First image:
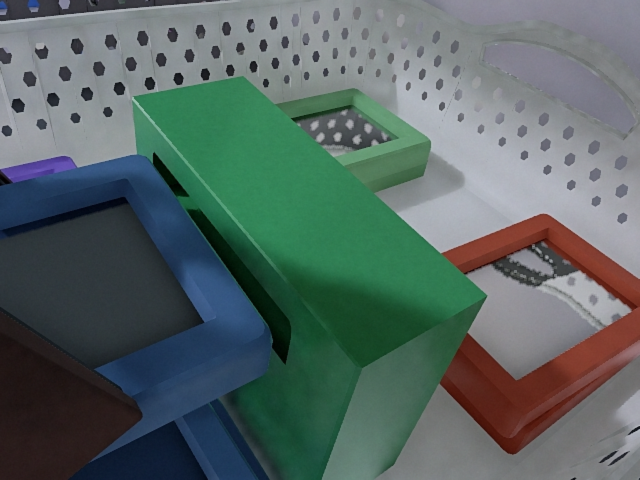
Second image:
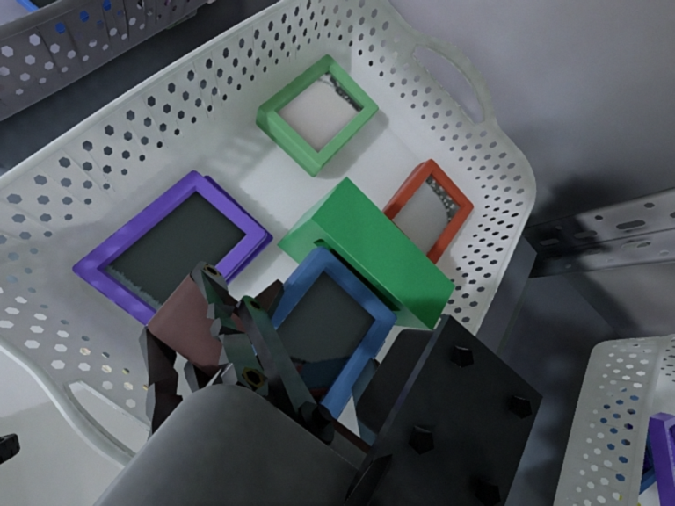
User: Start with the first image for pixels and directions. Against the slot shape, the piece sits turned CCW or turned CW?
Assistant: CW

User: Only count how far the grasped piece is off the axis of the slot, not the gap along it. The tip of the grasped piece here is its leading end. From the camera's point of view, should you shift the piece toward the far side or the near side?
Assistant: The far side

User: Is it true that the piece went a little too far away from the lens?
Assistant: No
